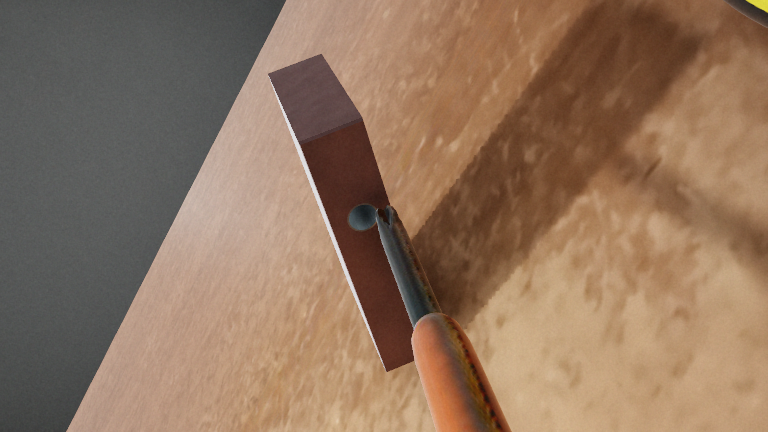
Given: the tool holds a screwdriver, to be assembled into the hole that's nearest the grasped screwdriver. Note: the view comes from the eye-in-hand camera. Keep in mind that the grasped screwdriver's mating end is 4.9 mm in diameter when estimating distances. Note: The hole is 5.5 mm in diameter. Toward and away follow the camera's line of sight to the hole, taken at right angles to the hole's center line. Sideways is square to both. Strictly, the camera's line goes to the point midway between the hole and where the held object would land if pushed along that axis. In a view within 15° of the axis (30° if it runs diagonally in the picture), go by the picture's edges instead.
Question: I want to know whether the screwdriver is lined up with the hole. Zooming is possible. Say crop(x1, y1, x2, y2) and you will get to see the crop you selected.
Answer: crop(340, 150, 510, 320)
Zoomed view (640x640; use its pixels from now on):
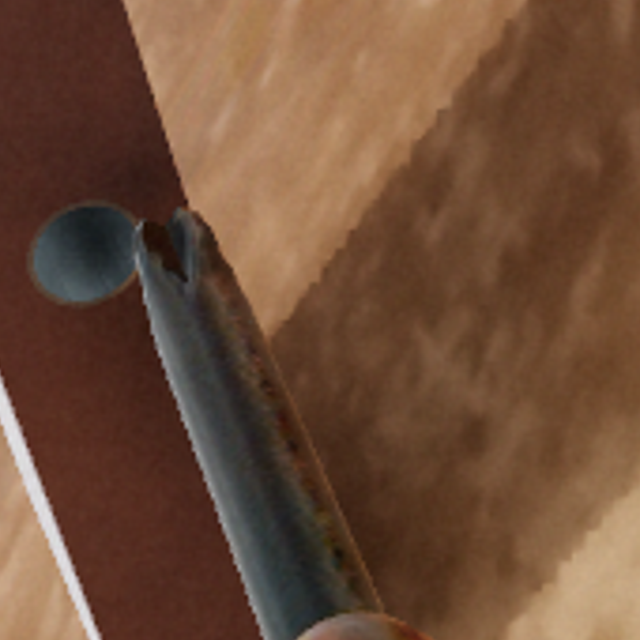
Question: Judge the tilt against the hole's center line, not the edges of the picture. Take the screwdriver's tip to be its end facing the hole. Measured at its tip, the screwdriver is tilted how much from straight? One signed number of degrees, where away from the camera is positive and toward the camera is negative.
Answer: +5°
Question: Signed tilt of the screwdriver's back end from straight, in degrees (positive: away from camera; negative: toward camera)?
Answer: -5°
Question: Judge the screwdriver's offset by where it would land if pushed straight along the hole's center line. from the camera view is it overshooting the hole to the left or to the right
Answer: to the right
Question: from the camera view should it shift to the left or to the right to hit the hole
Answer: to the left
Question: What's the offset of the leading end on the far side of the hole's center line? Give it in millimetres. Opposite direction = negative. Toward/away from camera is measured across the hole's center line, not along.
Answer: -0.3
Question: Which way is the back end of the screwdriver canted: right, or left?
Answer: It's canted left.
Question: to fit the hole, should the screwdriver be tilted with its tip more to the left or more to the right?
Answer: left
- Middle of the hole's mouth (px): (87, 253)
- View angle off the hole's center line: 35°
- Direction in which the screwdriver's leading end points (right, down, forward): [-0.19, -0.47, 0.86]
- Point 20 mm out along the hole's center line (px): (203, 482)
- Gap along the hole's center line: 2.1 mm
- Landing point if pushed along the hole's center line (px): (155, 212)
